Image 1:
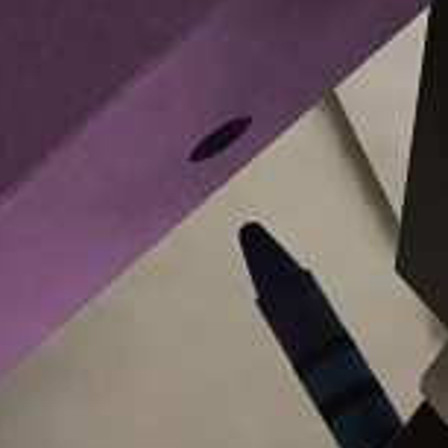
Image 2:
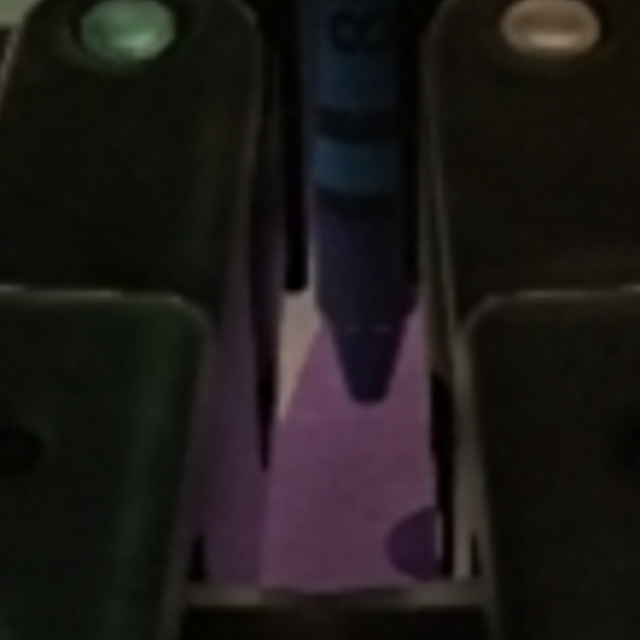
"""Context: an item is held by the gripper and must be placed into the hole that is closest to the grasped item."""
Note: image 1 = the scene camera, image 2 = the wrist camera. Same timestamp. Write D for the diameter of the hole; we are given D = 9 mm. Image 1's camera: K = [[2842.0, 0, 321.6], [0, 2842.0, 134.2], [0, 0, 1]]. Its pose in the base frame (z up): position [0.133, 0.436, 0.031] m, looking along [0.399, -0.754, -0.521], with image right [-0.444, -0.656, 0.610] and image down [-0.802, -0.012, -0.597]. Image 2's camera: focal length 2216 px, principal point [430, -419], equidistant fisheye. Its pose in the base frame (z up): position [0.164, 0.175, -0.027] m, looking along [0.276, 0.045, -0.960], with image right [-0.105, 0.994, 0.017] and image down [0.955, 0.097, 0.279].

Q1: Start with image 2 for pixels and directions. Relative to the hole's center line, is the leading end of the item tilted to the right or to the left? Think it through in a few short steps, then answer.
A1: Leading end at [368, 400]
30 mm back along its center line: [363, 45]
If it were straight, that would be at [324, 50]
The difference has a component of 39.1 px to the right
At about 14.73 px/mm, that's 39.1 / 14.73 = 2.7 mm
Its tail end leans asin(2.7 / 30) = 5° that way, so its leading end points to the left
So: Left
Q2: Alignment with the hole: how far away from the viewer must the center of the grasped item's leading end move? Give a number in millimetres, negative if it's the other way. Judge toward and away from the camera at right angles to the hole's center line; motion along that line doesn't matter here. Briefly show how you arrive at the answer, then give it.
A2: Image 2: leading end at [368, 400], hole at [447, 542]
Image 1: leading end at [245, 224], hole at [220, 139]
Let g be the gap along the axis, d the offset away from image 2's camera, and s the offset to the right in image 2
s ≈ -4.5 mm
In image 2 it looks 11.3 mm out along the axis: 0.75 g + 0.66 d + 0.01 s = 11.3
In image 1 it looks -3.4 mm across the axis (right is positive): -0.79 d - 0.62 s = -3.4
Solving: g = 8.2 mm, d = 7.8 mm
So: -7.8
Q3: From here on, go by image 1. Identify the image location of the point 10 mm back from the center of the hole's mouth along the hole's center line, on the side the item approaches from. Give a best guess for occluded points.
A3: [267, 206]
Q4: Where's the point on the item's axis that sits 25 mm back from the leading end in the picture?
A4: [349, 398]
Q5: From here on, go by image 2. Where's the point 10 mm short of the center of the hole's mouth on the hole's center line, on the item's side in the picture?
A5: [435, 438]
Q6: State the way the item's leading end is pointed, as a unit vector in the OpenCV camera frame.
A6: [0.00, 0.97, 0.26]
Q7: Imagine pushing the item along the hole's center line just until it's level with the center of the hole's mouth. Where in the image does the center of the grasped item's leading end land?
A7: [379, 484]
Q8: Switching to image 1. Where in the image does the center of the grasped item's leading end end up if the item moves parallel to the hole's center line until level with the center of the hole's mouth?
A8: [208, 170]
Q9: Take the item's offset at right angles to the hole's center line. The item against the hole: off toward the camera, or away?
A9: away
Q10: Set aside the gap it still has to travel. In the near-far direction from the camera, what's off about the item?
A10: It's too far from the camera.
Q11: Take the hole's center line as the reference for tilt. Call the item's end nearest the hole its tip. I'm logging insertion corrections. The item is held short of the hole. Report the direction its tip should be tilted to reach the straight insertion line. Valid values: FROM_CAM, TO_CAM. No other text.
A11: TO_CAM
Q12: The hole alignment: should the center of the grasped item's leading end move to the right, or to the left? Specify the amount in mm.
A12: Right, 3.3 mm
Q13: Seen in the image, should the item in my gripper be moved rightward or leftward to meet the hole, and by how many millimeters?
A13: Rightward, 3.3 mm
